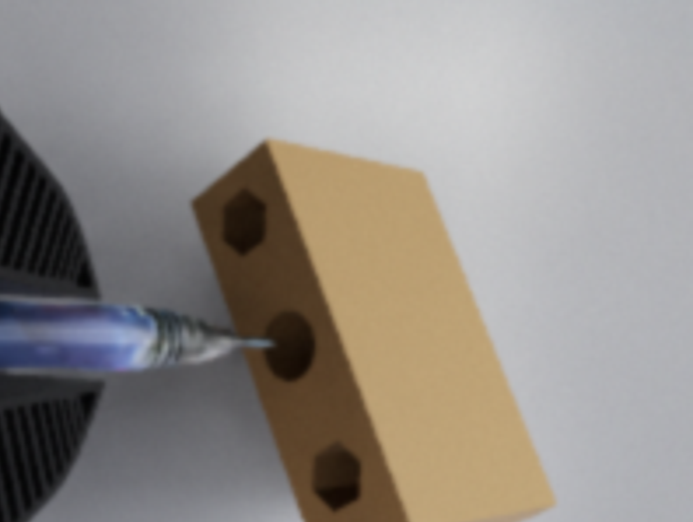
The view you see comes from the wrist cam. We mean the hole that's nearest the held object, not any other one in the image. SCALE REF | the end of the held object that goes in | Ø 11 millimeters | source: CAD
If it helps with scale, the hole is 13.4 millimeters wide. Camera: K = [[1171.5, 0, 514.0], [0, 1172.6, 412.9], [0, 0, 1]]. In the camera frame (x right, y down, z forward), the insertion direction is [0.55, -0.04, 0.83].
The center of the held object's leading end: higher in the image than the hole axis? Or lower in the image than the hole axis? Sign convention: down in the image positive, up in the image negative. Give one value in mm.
-0.6

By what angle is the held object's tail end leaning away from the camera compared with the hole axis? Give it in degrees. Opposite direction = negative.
7

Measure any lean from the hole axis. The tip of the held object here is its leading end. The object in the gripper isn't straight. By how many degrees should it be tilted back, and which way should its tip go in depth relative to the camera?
7°, tip away from the camera

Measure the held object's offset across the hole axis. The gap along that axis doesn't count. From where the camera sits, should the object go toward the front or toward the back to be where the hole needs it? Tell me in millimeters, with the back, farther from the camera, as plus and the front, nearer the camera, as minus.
-1.9 mm

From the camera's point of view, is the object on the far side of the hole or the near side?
The far side
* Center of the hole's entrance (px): (288, 346)
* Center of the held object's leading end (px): (274, 342)
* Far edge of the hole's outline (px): (263, 345)
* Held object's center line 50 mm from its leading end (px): (18, 334)
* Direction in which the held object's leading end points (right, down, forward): [0.65, -0.02, 0.76]
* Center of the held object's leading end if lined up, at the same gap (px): (281, 346)
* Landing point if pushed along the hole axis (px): (281, 342)
